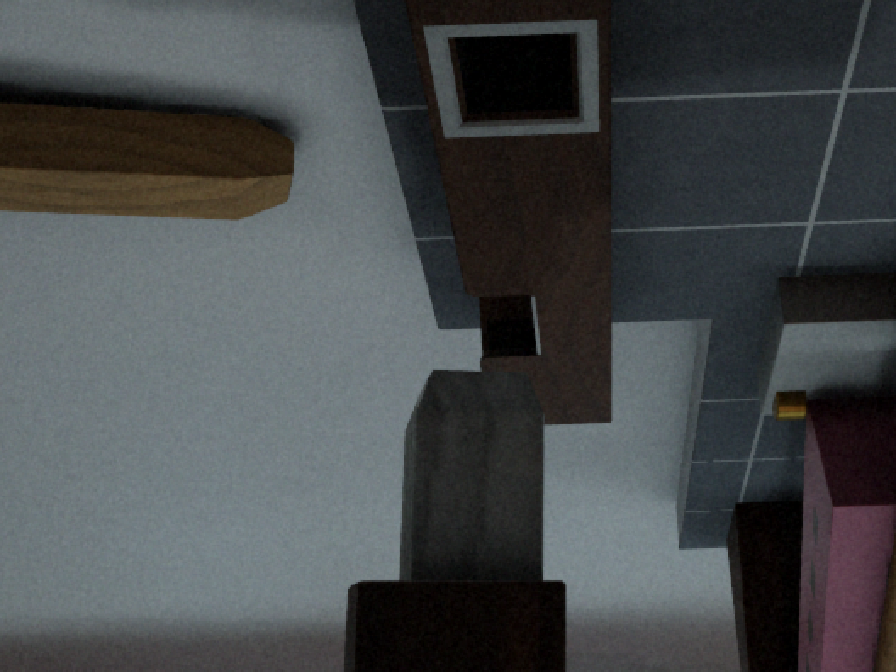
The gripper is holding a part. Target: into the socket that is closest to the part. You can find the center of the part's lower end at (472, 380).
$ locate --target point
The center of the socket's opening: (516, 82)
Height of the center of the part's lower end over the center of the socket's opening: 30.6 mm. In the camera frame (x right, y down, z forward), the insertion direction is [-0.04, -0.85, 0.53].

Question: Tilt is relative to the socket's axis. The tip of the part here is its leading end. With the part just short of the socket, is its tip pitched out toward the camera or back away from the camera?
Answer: Out toward the camera

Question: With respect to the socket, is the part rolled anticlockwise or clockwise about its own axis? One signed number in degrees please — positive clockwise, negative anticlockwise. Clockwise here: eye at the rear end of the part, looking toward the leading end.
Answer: 12.3

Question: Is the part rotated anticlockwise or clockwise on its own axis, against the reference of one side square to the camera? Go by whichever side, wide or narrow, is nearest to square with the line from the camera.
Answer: clockwise

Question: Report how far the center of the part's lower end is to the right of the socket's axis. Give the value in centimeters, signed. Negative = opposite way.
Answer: -0.39

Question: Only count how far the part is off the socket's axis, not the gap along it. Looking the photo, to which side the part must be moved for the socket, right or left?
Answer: Right

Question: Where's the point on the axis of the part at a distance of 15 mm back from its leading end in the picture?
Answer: (468, 569)

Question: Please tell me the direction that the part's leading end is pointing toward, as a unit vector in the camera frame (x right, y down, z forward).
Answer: [0.00, -0.95, 0.30]

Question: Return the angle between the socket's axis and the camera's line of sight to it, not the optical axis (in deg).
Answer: 53.9

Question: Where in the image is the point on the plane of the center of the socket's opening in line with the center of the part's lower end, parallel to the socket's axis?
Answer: (475, 80)
